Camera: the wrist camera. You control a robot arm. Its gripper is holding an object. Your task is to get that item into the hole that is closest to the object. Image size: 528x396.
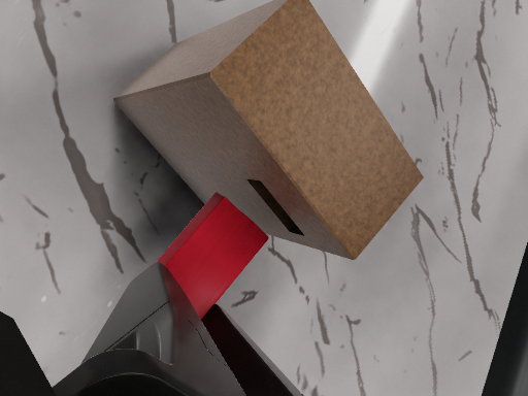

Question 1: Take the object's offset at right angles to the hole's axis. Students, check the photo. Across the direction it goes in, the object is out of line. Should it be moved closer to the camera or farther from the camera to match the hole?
Closer
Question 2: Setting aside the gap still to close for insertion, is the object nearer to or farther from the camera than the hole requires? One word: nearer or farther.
farther
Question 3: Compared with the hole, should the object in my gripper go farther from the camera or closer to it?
It should go closer to the camera.
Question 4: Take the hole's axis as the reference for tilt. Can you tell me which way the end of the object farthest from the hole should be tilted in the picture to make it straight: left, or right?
Left
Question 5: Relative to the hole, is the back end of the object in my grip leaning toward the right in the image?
Yes
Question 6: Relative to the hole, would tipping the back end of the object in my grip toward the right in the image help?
No
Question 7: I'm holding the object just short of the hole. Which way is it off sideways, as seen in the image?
Left.
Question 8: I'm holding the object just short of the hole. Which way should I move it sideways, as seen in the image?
Right.
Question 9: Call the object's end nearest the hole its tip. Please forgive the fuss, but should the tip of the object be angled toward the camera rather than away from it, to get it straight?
No
